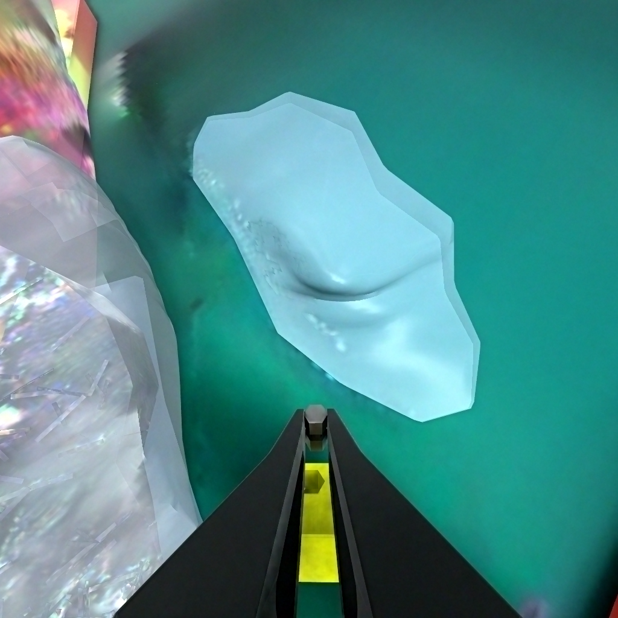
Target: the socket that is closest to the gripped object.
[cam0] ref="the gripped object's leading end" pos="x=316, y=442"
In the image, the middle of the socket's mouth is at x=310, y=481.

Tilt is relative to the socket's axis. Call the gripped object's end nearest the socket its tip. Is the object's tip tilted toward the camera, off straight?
No.
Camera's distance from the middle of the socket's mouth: 14.3 cm
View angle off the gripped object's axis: 32°
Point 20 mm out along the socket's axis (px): x=309, y=445
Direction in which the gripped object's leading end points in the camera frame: [0.04, 0.86, 0.51]
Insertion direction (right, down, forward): [0.03, 0.96, 0.28]
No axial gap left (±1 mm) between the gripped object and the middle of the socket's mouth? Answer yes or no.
No
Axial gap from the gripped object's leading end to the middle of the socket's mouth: 22.4 mm
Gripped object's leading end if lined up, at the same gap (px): x=309, y=441
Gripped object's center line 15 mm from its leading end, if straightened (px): x=315, y=413
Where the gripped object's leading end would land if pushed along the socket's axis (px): x=317, y=482
